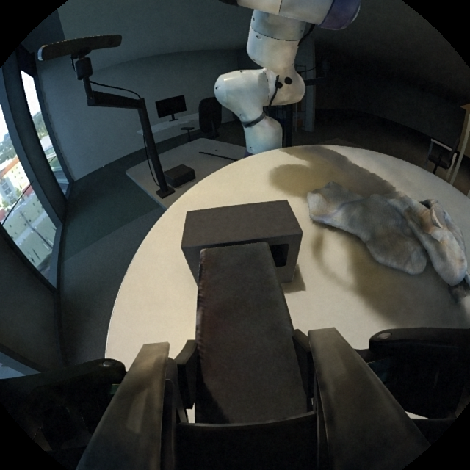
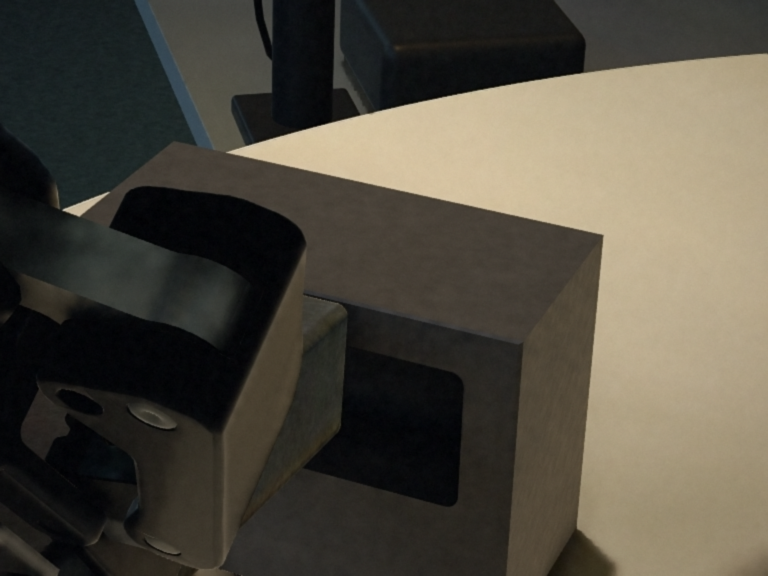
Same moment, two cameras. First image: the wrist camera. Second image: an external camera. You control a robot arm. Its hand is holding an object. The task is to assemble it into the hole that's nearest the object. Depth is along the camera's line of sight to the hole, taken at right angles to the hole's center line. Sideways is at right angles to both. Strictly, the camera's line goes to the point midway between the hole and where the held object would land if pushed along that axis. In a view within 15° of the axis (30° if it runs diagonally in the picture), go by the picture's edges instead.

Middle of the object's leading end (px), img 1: [235, 257]
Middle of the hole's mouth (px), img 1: [257, 259]
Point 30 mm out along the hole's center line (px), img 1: [263, 288]
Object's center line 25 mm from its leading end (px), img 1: [238, 282]
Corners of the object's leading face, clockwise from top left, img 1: [200, 248], [267, 239], [267, 265], [207, 272]
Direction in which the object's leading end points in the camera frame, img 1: [-0.07, -0.59, 0.80]
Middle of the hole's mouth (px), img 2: [333, 409]
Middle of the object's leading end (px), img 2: [229, 338]
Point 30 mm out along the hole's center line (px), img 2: [266, 487]
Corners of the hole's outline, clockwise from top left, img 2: [211, 310], [465, 373], [457, 509], [212, 443]
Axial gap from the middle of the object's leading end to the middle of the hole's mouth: 8.7 mm
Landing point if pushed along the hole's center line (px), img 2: [250, 318]
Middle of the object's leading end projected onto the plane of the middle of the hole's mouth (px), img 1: [234, 249]

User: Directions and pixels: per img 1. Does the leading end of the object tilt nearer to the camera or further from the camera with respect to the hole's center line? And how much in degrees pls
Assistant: 6.4° further

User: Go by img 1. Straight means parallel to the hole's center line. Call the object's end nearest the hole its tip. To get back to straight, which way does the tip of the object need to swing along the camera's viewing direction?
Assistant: Toward the camera

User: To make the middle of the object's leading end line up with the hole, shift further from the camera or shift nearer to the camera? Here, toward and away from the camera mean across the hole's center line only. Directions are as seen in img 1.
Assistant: Further

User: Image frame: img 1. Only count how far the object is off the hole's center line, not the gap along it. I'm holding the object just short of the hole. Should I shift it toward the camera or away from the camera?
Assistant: I should shift it away from the camera.

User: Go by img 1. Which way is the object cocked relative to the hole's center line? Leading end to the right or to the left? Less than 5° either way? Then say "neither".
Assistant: neither

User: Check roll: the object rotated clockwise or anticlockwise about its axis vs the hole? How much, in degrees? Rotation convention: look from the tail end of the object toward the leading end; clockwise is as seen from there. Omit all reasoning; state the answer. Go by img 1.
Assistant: 0.3° anticlockwise

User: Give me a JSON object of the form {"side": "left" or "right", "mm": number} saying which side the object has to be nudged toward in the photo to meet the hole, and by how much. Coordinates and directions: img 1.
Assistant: {"side": "right", "mm": 17.4}

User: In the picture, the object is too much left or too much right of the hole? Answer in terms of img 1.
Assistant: Too much left

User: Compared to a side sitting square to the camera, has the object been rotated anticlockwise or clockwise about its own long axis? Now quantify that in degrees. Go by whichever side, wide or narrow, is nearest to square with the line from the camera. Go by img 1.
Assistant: 1.0° anticlockwise
